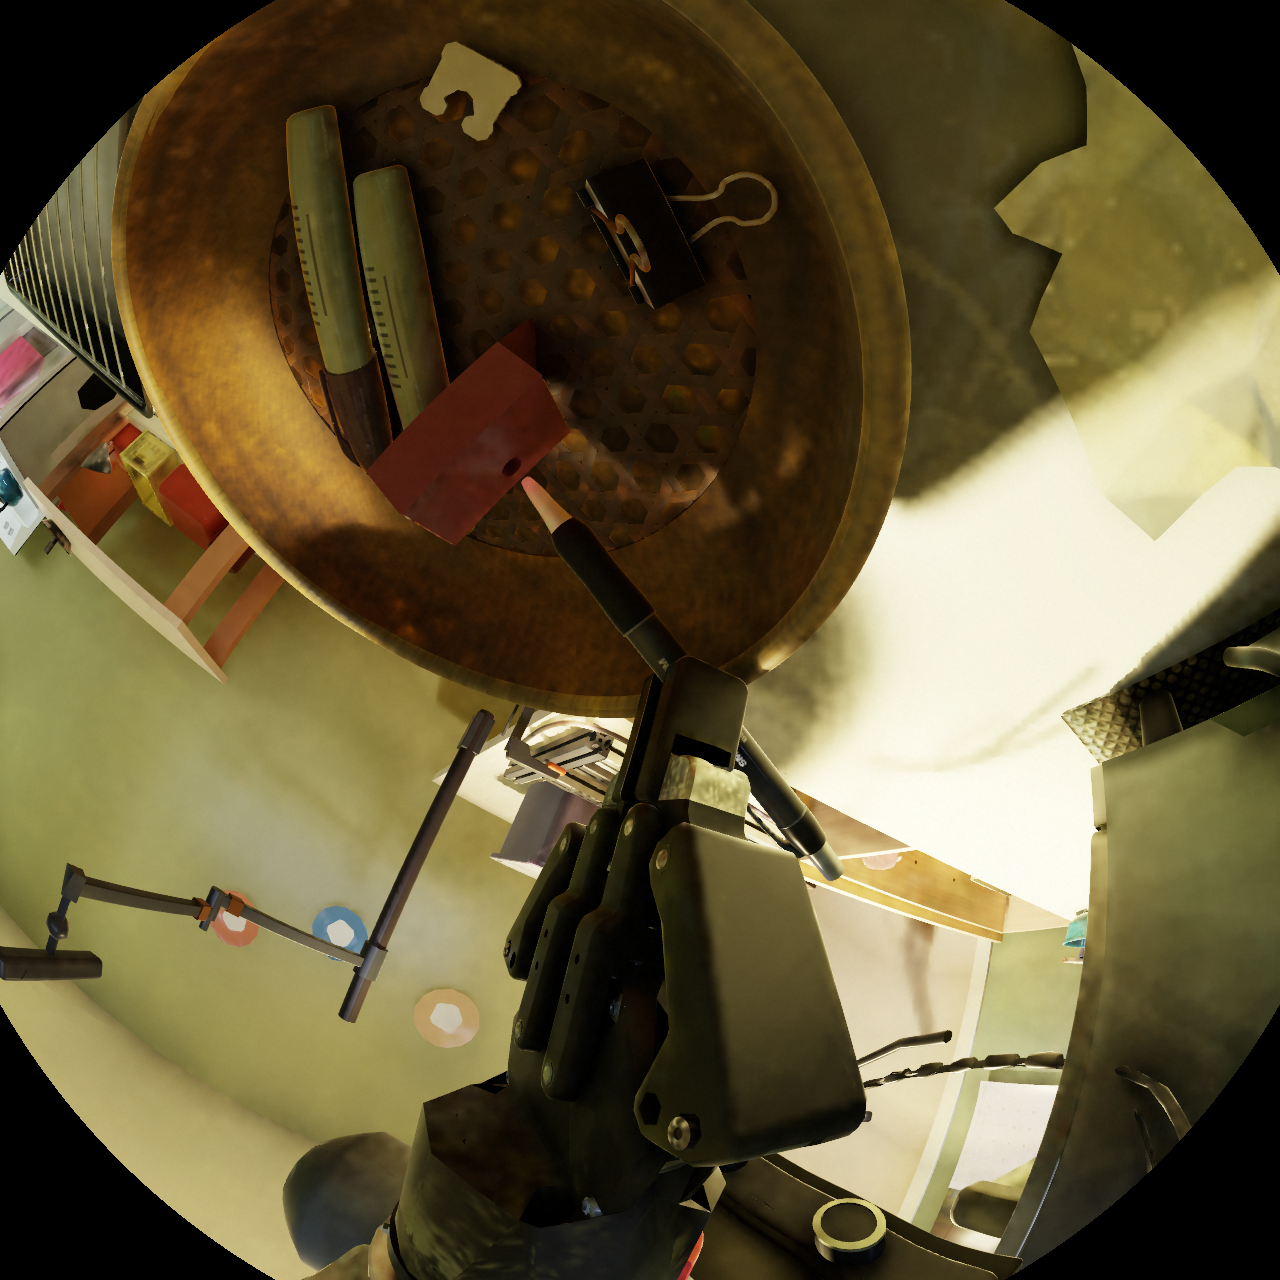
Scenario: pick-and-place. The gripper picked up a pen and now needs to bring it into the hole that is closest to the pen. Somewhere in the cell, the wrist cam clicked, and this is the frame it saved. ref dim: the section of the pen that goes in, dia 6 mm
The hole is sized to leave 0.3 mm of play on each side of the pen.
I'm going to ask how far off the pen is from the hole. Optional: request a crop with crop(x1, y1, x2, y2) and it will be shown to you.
crop(440, 420, 590, 570)
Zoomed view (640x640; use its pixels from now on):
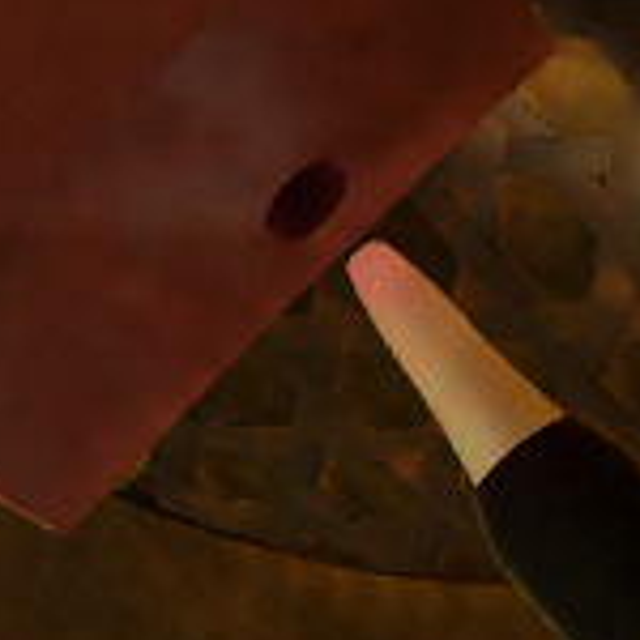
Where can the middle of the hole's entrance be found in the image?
[306, 201]
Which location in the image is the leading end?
[363, 254]
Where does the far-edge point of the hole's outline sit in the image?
[326, 220]
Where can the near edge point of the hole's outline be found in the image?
[286, 182]
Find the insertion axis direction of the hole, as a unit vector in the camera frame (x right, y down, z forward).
[-0.70, -0.70, 0.15]
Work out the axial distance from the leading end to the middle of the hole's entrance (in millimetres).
5
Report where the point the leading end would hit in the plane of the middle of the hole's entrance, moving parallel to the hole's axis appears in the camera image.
[320, 212]
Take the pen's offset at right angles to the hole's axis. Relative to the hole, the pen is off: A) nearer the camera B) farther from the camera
B
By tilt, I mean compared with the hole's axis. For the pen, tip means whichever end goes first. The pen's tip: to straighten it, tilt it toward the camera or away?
Away, by 10°.
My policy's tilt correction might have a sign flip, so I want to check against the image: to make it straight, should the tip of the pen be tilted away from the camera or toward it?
The tip should be tilted away from the camera.
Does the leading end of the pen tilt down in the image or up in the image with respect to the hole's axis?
Up
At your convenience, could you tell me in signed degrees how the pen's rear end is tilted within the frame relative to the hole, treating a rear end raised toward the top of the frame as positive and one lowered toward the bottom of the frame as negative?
-7°
